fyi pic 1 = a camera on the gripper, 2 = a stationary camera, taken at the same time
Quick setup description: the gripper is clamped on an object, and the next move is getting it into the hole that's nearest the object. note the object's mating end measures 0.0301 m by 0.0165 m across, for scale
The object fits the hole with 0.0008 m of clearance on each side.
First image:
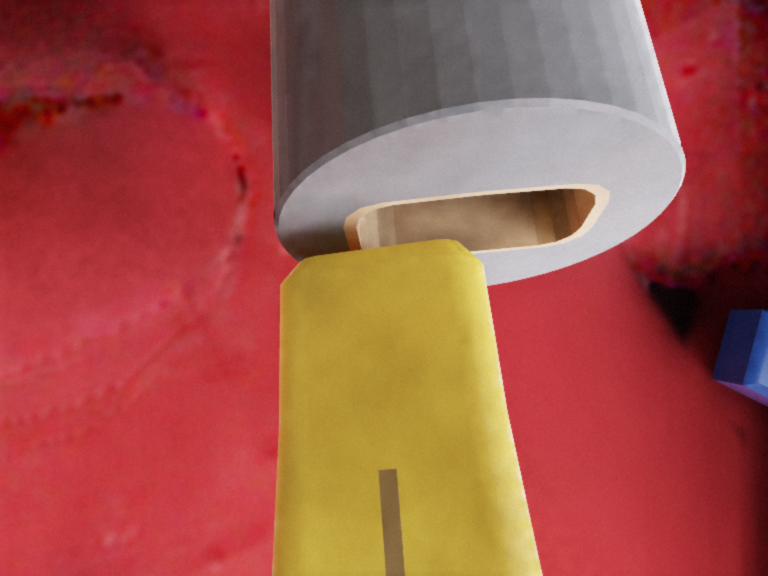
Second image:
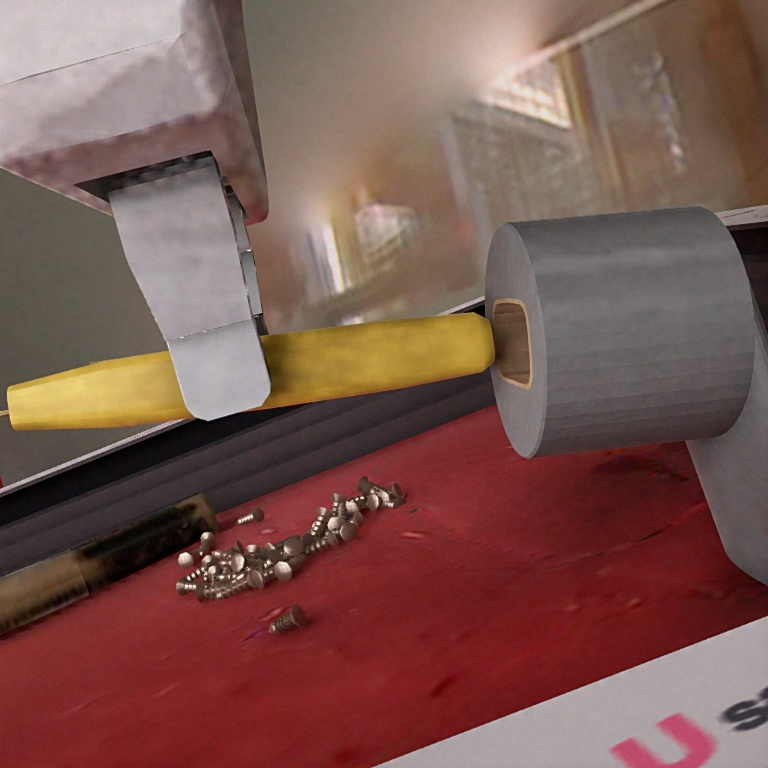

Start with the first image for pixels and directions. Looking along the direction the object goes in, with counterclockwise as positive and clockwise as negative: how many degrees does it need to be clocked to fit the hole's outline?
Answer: -7°
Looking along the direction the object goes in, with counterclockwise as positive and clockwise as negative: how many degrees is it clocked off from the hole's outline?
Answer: 7°
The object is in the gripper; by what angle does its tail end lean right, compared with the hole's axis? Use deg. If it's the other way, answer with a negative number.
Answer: -1
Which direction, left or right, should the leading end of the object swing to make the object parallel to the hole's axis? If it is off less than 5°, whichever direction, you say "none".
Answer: none
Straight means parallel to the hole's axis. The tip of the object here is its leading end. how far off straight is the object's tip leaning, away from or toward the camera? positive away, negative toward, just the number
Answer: -3°
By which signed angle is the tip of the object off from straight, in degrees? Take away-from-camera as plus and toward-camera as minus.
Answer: -3°
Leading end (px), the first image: (382, 259)
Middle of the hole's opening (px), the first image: (472, 226)
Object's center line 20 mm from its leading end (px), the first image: (393, 407)
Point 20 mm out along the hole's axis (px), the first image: (493, 369)
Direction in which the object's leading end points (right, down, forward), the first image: [-0.07, -0.95, 0.29]
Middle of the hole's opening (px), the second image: (510, 341)
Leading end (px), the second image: (484, 342)
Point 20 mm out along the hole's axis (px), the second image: (425, 350)
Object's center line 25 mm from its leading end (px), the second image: (383, 357)
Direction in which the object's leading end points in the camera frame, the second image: [0.99, -0.15, 0.08]
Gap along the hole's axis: 3.4 mm
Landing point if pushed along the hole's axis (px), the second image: (498, 341)
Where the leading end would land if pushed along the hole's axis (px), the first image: (380, 237)
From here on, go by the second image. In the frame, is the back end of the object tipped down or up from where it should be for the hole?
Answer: down
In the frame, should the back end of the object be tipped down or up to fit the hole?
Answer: up
